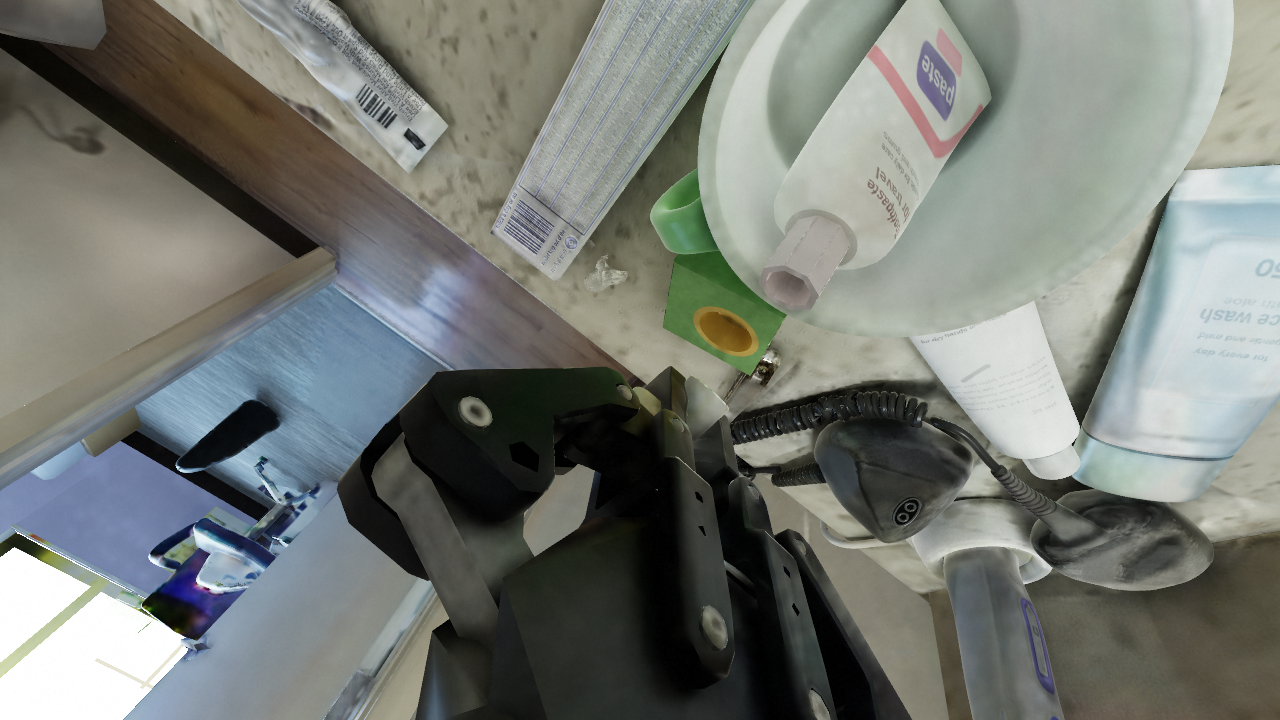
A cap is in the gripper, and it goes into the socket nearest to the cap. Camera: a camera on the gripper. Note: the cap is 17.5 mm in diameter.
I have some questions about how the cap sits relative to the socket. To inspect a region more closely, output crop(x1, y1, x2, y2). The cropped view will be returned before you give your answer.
crop(680, 290, 830, 440)
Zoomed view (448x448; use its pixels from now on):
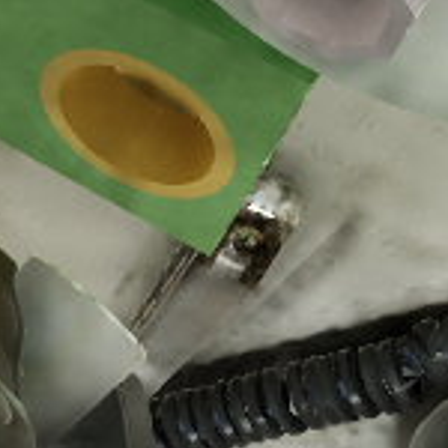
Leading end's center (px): (90, 303)
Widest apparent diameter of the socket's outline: 173 px
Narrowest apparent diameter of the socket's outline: 94 px
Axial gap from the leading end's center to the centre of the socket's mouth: 24.0 mm
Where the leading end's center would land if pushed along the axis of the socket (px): (182, 152)
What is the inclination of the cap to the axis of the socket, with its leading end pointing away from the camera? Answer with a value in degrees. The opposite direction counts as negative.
-21
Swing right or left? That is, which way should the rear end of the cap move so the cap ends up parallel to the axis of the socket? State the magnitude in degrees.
11° right
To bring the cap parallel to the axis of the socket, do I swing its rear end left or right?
Right
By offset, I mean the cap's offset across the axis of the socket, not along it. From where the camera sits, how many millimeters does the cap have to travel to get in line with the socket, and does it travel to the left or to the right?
6.5 mm, to the left
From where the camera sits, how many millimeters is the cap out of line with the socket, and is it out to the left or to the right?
6.5 mm, to the right
